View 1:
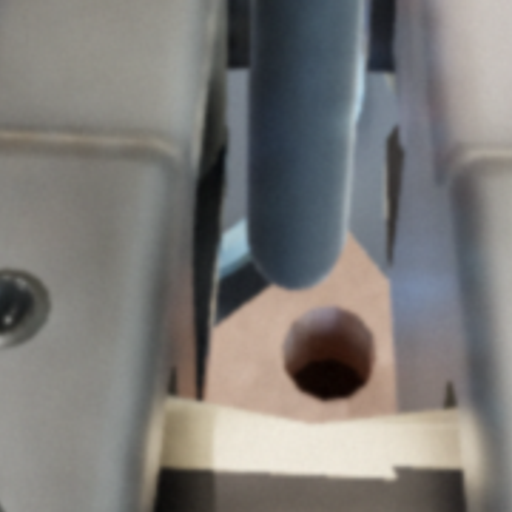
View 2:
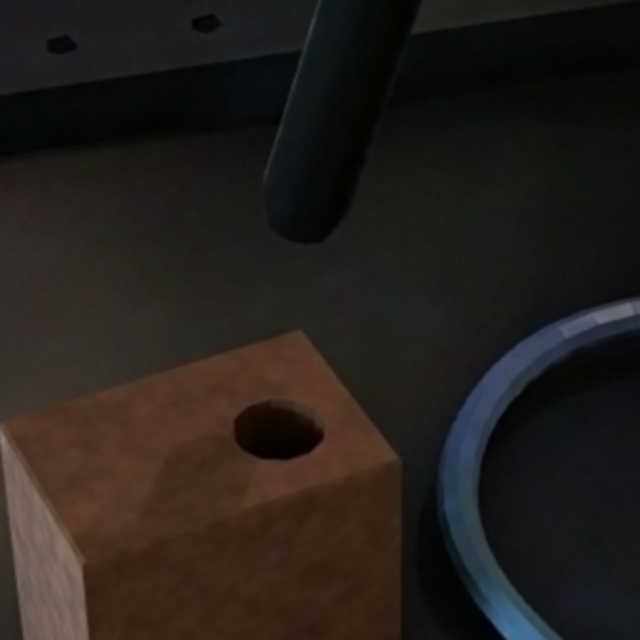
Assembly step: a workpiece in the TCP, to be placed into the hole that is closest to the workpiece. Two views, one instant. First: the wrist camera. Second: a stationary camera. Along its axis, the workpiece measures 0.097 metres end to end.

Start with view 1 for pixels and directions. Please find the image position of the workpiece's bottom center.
(295, 255)

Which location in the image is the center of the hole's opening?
(329, 352)

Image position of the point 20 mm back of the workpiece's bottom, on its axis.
(299, 143)

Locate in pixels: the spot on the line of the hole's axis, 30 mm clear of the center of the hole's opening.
(332, 277)

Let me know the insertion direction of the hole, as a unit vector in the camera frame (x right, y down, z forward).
[0.04, 0.53, 0.85]

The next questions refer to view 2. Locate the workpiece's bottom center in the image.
(299, 218)

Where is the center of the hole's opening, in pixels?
(278, 429)

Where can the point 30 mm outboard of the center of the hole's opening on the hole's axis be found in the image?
(272, 238)

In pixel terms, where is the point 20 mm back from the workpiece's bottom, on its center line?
(341, 90)

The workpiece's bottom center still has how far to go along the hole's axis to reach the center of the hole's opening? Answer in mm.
30.2 mm

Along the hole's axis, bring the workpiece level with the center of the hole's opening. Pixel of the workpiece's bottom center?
(303, 411)

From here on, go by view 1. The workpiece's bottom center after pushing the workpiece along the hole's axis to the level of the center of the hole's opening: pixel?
(296, 333)

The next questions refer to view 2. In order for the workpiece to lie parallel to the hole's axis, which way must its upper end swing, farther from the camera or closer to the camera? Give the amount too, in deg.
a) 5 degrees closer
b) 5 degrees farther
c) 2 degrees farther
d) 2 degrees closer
b

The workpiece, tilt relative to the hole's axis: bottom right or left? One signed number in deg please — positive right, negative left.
-15

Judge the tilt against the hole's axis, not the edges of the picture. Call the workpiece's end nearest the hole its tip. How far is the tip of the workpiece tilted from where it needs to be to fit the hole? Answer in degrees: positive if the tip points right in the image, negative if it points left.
-15°

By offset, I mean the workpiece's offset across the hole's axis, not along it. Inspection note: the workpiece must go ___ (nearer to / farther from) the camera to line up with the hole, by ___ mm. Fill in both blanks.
Nearer to, 3.4 mm

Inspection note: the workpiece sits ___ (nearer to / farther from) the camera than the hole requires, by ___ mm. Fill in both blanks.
Farther from, 3.4 mm
